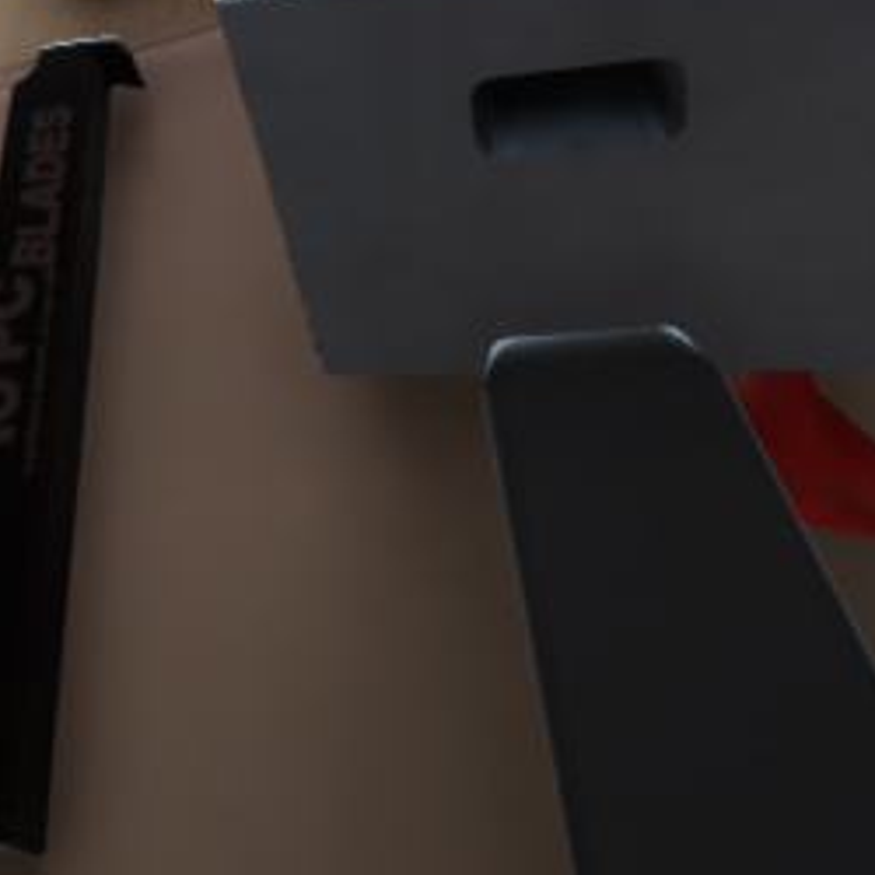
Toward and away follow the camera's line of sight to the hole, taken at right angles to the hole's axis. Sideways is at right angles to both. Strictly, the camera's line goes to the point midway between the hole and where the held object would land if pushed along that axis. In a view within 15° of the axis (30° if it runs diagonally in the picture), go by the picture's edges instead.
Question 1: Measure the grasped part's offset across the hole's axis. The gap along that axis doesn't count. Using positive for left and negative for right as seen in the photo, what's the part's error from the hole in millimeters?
+4.0 mm

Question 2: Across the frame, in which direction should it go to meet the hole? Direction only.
right

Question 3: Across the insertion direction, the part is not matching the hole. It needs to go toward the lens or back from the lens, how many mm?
Toward the lens, 3.6 mm.

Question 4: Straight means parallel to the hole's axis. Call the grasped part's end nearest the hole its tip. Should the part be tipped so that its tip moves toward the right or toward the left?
Its tip should move toward the right.

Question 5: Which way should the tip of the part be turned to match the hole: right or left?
Right

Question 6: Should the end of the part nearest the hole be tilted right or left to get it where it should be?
right

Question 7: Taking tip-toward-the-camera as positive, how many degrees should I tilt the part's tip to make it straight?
6 degrees

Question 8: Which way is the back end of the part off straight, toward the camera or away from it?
Toward the camera, by 6°.
